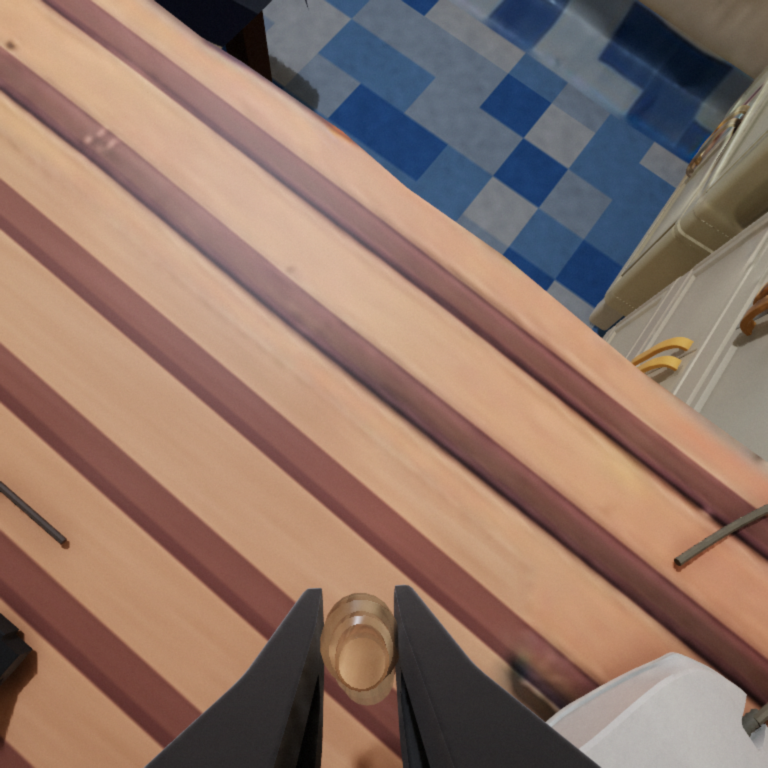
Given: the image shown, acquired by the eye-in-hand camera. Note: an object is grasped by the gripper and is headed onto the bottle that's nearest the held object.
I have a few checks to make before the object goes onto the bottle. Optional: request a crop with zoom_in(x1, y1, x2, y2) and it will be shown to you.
zoom_in(220, 478, 510, 768)
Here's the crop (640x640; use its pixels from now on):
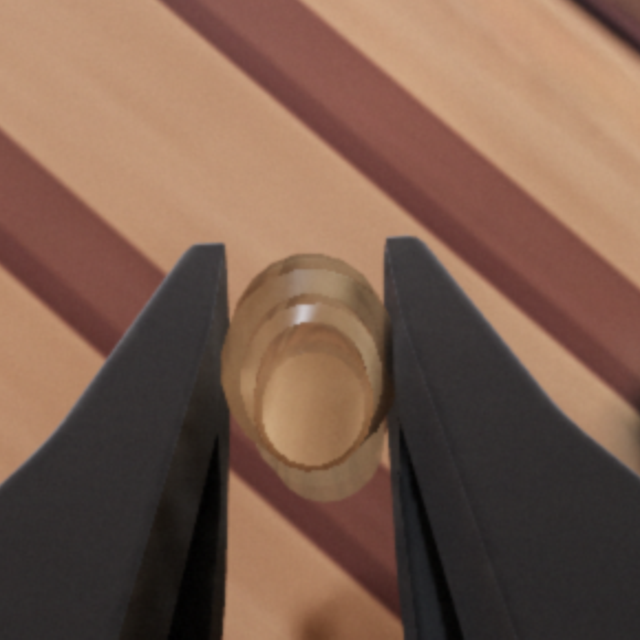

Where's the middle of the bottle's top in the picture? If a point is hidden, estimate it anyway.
[327, 437]

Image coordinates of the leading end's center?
[309, 337]

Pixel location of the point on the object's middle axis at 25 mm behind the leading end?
[312, 395]

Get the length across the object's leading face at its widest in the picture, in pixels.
170 px

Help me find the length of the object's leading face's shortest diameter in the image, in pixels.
157 px

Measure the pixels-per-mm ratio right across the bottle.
11.1

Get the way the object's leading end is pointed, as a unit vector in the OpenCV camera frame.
[-0.05, 0.26, 0.96]

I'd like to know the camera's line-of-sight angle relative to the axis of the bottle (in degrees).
14°

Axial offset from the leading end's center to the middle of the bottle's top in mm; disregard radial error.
Can't tell exactly when looking along the axis: about 0 to 13 mm. A side view would help.

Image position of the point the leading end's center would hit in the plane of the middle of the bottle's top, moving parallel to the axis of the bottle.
[306, 327]

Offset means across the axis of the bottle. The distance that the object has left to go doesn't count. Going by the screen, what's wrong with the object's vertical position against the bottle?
It's high

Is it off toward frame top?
Yes

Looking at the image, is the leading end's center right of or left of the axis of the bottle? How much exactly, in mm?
left, 1.9 mm

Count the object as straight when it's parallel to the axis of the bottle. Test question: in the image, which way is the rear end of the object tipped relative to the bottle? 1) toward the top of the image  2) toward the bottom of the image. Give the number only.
1

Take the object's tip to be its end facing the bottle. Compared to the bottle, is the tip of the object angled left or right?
Right.

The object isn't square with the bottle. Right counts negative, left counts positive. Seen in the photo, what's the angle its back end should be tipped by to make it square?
-2°
